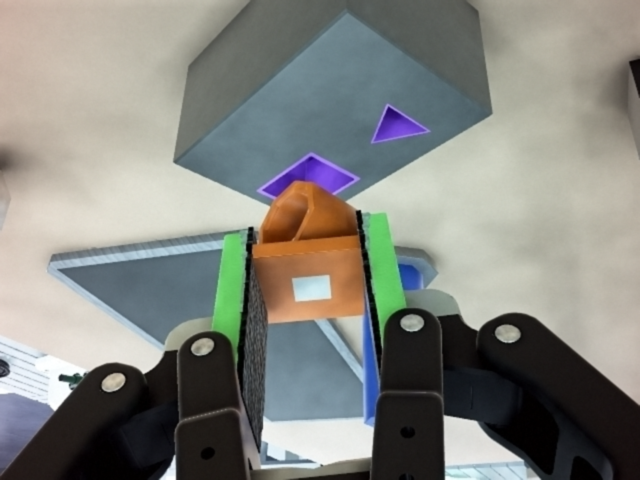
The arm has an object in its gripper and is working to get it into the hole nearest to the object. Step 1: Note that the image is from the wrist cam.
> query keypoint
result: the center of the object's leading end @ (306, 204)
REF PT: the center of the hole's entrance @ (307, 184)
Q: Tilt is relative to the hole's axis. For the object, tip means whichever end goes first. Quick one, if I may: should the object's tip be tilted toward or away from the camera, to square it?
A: Toward
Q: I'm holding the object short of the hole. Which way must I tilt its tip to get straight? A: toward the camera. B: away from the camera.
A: A
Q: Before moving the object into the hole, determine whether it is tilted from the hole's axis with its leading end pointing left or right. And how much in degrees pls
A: left, 3.9 degrees
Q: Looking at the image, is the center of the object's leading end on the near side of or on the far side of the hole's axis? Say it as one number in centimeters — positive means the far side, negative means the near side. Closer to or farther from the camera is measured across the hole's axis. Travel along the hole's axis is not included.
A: -0.9
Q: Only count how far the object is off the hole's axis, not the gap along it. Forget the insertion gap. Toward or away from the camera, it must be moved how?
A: Away from the camera
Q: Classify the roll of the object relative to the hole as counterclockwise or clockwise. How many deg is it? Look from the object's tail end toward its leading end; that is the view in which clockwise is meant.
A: clockwise, 0.8 degrees
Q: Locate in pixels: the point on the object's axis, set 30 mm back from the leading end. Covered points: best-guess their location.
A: (311, 278)
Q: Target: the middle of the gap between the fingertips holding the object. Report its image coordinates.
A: (310, 256)
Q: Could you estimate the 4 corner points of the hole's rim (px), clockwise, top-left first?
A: (261, 190), (310, 155), (355, 179), (304, 210)
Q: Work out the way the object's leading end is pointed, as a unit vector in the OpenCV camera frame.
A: [-0.06, -0.72, 0.69]
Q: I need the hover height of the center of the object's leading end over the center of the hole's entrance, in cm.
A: 1.3 cm
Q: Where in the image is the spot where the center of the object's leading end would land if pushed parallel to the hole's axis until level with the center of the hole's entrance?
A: (308, 169)
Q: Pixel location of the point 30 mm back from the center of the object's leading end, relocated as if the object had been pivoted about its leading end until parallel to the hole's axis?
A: (303, 293)
